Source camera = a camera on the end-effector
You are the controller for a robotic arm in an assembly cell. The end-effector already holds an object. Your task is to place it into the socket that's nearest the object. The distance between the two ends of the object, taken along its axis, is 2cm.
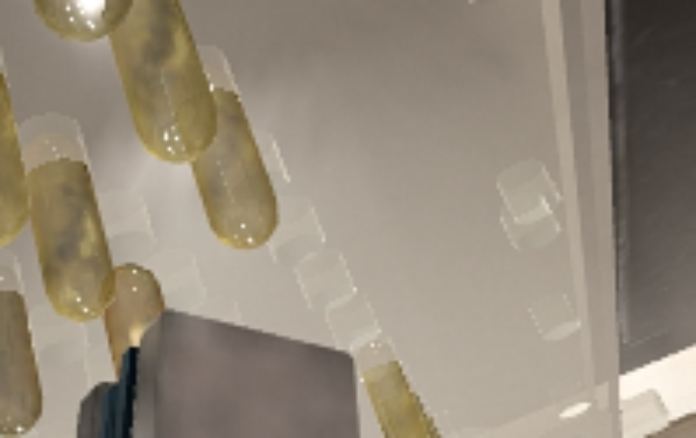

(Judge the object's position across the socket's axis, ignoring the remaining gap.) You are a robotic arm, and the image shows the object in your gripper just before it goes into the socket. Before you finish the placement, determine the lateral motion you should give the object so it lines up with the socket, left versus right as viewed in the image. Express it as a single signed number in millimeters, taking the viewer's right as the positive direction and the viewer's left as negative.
+0.7 mm
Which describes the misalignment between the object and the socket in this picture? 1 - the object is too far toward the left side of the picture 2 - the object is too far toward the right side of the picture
1
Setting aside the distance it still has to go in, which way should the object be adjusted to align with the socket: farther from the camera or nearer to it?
Farther
